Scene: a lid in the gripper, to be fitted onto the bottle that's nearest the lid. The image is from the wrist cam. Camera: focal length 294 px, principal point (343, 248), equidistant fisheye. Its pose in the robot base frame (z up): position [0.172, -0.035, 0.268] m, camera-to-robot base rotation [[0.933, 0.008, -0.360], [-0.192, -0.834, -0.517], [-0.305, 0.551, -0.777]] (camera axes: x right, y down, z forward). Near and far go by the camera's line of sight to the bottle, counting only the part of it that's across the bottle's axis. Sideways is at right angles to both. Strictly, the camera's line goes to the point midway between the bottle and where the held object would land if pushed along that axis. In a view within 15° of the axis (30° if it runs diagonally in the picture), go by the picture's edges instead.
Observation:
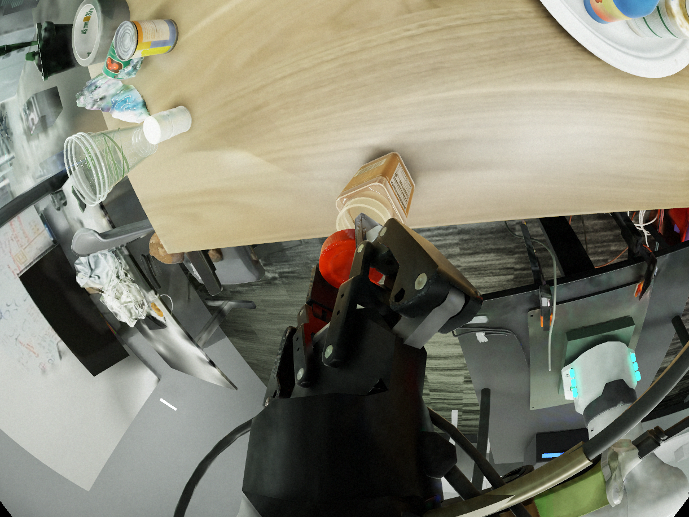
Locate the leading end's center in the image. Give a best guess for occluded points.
(352, 255)

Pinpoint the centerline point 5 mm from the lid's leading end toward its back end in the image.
(352, 259)

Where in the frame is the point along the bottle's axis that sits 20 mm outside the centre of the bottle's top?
(354, 244)

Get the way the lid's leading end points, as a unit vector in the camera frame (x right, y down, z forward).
[0.06, -0.57, 0.82]

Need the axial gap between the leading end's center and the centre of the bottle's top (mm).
8

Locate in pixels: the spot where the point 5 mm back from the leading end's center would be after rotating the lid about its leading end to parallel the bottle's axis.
(350, 259)

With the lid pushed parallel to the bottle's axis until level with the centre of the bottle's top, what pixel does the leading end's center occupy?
(355, 249)

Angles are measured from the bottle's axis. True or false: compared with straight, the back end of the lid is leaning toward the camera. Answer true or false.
true

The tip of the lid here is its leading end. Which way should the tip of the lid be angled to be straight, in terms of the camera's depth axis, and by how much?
Toward the camera, 6°

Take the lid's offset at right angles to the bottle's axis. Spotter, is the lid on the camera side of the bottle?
No

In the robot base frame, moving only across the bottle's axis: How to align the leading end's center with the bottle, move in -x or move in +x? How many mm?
7 mm +x

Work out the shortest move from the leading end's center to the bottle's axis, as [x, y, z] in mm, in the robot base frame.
[7.5, 16.6, 0.0]

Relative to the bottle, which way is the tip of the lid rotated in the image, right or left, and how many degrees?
Left, 13 degrees

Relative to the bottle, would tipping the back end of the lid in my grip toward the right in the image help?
No

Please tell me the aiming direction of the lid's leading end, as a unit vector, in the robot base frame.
[-0.25, 0.04, -0.97]
